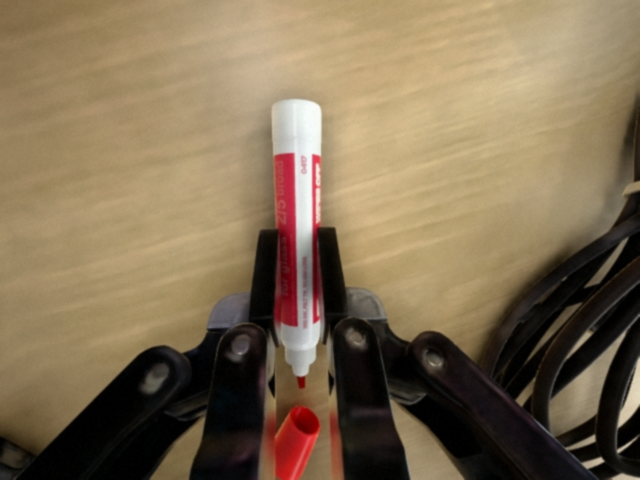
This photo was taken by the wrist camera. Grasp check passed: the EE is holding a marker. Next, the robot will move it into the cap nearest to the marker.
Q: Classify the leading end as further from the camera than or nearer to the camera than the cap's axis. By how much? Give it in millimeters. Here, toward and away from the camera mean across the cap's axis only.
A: 7.8 mm nearer

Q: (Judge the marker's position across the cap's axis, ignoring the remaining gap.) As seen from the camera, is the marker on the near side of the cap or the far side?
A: near

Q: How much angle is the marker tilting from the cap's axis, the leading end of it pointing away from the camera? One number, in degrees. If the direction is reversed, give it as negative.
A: 7

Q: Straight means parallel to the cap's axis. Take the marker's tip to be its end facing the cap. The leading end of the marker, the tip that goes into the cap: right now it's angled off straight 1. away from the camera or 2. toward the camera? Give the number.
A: 1

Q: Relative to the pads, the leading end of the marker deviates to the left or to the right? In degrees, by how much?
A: 1 deg left

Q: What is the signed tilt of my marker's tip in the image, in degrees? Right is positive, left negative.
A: 23°

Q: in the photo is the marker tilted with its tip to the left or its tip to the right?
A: right
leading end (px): (301, 386)
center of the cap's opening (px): (305, 420)
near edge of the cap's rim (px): (300, 431)
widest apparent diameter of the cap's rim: 32 px
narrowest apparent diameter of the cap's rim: 22 px
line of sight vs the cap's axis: 51 deg
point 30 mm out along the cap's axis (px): (331, 364)
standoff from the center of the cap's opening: 18.9 mm
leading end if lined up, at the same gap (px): (321, 385)
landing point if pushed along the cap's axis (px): (284, 422)
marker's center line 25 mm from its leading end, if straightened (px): (325, 336)
